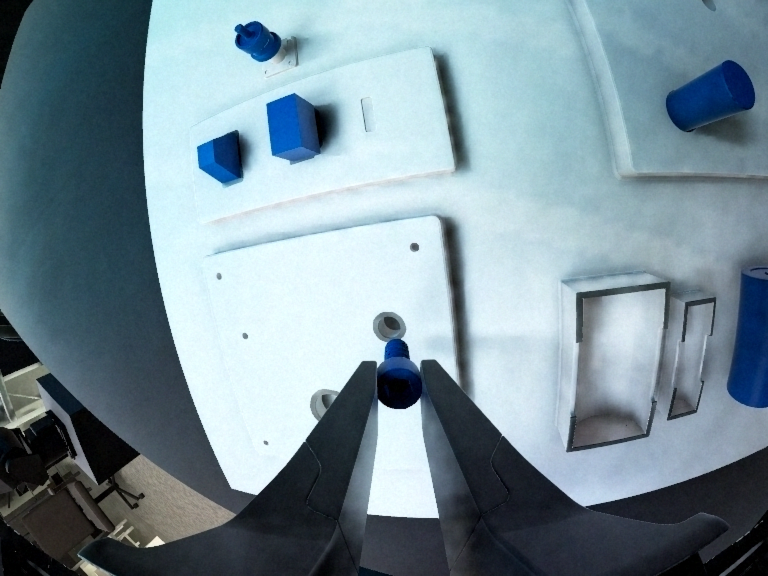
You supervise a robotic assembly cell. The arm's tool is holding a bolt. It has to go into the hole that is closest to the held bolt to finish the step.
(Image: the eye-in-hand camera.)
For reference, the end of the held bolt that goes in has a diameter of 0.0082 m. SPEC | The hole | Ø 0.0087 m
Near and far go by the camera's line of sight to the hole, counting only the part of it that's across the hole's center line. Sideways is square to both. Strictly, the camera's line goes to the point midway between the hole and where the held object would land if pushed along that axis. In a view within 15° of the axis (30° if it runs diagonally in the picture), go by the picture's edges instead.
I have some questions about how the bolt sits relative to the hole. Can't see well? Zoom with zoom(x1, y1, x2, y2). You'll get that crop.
zoom(330, 290, 450, 410)
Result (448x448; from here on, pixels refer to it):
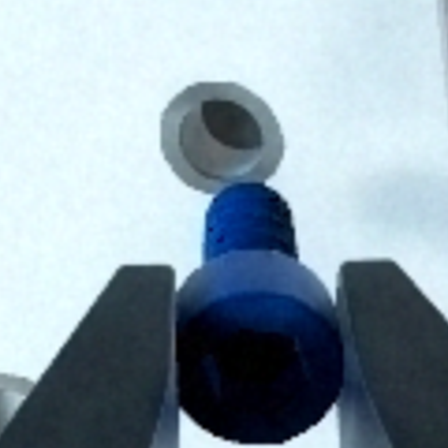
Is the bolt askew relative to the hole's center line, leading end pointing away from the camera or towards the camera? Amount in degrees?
away, 7°
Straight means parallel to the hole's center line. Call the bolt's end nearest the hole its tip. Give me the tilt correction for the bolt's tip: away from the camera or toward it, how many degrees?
Toward the camera, 7°
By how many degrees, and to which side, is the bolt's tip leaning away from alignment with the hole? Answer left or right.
11 degrees, left
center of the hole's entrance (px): [220, 140]
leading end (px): [248, 221]
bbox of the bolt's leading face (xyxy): [204, 180, 292, 261]
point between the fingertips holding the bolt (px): [237, 314]
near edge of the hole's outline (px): [241, 105]
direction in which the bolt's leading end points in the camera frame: [0.01, -0.20, 0.98]
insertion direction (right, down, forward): [0.23, -0.21, 0.95]
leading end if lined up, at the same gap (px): [188, 187]
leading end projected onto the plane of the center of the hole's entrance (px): [274, 171]
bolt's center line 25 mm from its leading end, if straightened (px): [180, 348]
